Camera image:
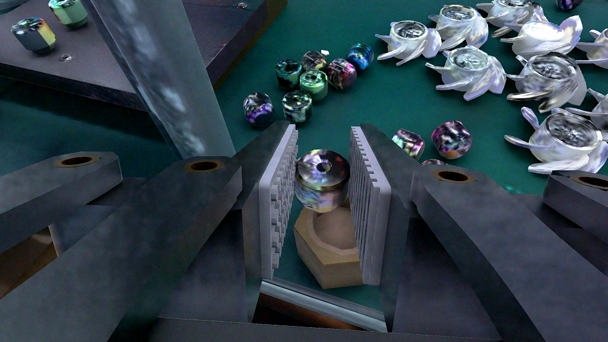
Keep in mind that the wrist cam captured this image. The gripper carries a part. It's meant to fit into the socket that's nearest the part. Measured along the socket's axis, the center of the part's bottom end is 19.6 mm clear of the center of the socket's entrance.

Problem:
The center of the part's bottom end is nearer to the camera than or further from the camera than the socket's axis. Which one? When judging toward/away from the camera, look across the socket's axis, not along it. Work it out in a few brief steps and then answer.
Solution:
Lower end at (320, 198), socket at (342, 220)
Gap along the axis ≈ 19.6 mm
Pushed straight in, it lands at (321, 223)
Its miss has a component of 3.2 px nearer to the camera
Scale that way ≈ 2.16 px/mm
Offset = 3.2 / 2.16 = 1.5 mm
Answer: nearer
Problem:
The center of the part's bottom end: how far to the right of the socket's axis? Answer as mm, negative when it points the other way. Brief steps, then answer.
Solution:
Lower end at (320, 198), socket at (342, 220)
Gap along the axis ≈ 19.6 mm
Pushed straight in, it lands at (321, 223)
Its miss has a component of 20.9 px to the left
Scale that way ≈ 2.41 px/mm
Offset = 20.9 / 2.41 = 8.7 mm
Answer: -8.7
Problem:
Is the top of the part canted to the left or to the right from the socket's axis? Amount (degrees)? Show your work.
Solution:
Lower end at (320, 198)
10 mm back along its center line: (322, 180)
If it were straight, that would be at (320, 183)
The difference has a component of 1.7 px to the right
At about 2.93 px/mm, that's 1.7 / 2.93 = 0.6 mm
Its top leans asin(0.6 / 10) = 3° that way, so its lower end points to the left
Answer: right, 3°
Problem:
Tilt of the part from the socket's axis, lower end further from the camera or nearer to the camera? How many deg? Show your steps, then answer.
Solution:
If it were straight, the part would be seen about 31° from end-on
It's seen about 38° from end-on
Its top leans 38 - 31 = 7° further from the camera, so its lower end points nearer to the camera
Answer: nearer, 7°
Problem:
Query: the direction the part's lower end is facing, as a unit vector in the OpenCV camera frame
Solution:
[-0.01, 0.68, 0.73]
